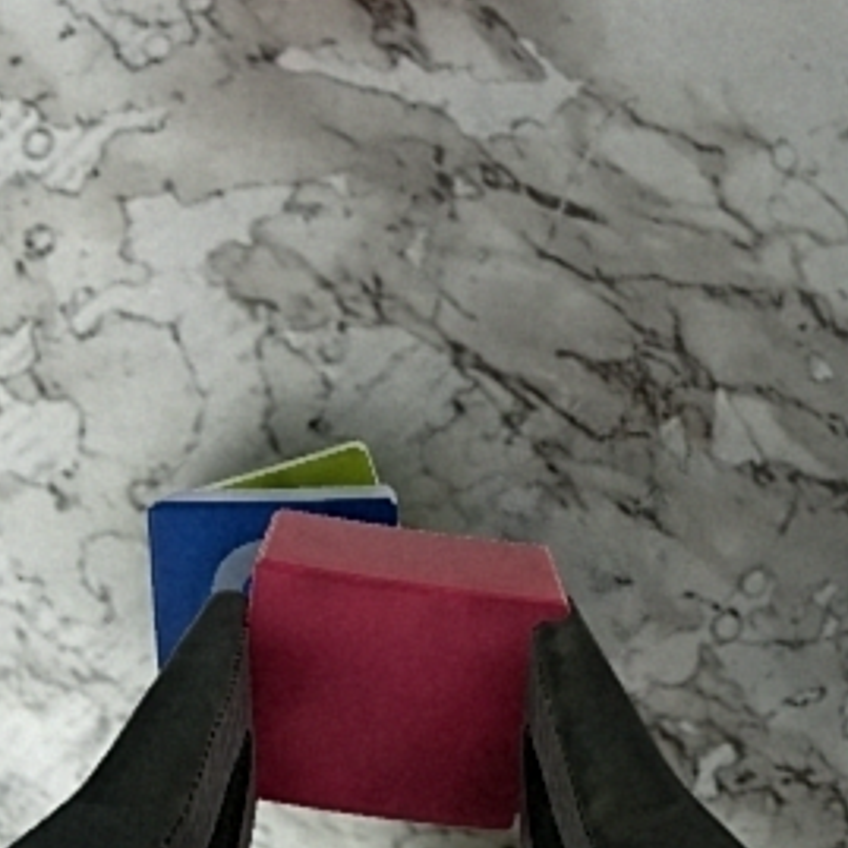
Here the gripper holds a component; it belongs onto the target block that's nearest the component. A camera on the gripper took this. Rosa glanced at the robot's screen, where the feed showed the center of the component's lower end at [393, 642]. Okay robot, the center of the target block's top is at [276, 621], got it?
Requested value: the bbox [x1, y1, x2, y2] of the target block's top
[143, 495, 411, 733]
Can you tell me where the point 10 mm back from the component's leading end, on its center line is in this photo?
[391, 686]
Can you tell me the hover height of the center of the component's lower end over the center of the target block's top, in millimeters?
5
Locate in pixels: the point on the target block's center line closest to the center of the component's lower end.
[272, 631]
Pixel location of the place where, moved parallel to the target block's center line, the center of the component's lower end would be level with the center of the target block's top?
[392, 631]
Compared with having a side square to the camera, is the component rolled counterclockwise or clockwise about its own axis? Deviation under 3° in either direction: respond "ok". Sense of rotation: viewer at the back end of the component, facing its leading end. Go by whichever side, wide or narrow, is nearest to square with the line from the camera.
clockwise
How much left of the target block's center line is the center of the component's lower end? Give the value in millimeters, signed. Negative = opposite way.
-14
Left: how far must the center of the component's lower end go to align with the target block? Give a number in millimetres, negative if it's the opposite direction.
14
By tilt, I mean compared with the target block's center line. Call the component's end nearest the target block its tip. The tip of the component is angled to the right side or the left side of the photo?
It is angled to the right side.
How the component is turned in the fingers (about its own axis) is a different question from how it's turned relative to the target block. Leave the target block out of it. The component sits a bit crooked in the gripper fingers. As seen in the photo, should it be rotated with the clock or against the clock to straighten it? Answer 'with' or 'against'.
against
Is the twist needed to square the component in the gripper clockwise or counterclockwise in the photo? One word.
counterclockwise
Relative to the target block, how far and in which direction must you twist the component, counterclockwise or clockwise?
Twist it 12° counterclockwise.
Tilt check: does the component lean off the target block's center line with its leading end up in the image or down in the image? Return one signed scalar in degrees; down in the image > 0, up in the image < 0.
-13
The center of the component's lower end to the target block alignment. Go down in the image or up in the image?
up
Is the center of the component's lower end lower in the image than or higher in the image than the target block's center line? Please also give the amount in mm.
1 mm lower
